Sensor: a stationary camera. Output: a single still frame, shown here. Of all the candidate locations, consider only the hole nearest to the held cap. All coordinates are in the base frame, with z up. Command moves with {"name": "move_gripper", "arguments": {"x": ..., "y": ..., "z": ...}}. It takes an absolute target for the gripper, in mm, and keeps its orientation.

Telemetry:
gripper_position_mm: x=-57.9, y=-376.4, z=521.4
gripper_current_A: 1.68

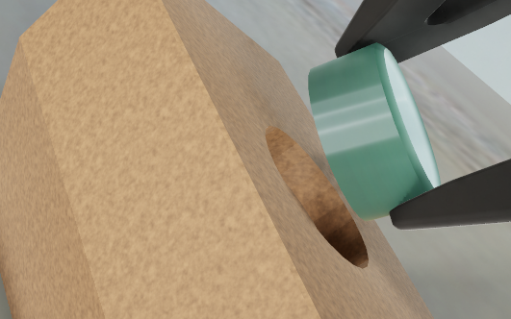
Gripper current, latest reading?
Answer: 1.68 A
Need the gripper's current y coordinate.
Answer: -376.4
